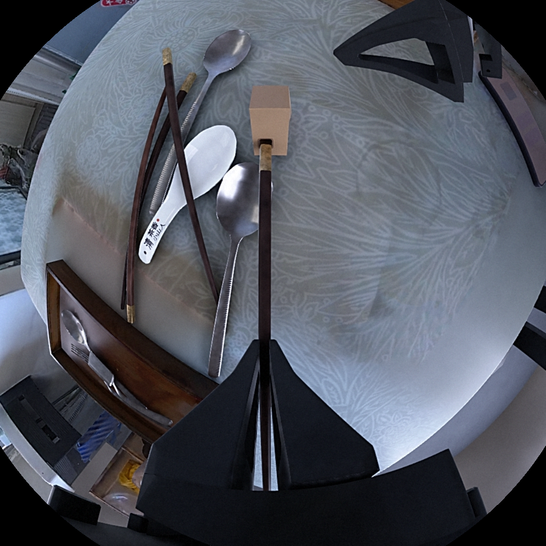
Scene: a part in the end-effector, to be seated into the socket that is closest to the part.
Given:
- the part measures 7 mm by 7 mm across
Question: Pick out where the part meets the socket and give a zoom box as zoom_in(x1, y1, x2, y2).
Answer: zoom_in(210, 130, 310, 230)
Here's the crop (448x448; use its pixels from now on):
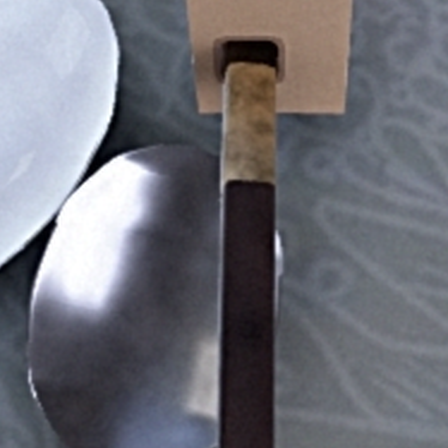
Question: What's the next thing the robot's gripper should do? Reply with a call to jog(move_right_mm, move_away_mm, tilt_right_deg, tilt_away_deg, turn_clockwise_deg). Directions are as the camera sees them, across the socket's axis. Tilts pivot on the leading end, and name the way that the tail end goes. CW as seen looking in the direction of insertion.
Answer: jog(-0.2, -0.3, -1, -3, -10)
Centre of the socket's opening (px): (249, 60)
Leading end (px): (249, 74)
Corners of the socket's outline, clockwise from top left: (217, 40), (278, 40), (279, 80), (221, 81)
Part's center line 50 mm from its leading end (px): (245, 383)
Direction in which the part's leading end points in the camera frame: [0.00, -0.99, 0.16]
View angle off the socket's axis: 44°
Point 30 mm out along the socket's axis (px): (241, 219)
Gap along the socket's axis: 2.7 mm
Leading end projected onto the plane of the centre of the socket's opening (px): (250, 62)
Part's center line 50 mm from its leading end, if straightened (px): (236, 372)
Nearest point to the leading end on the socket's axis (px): (248, 73)
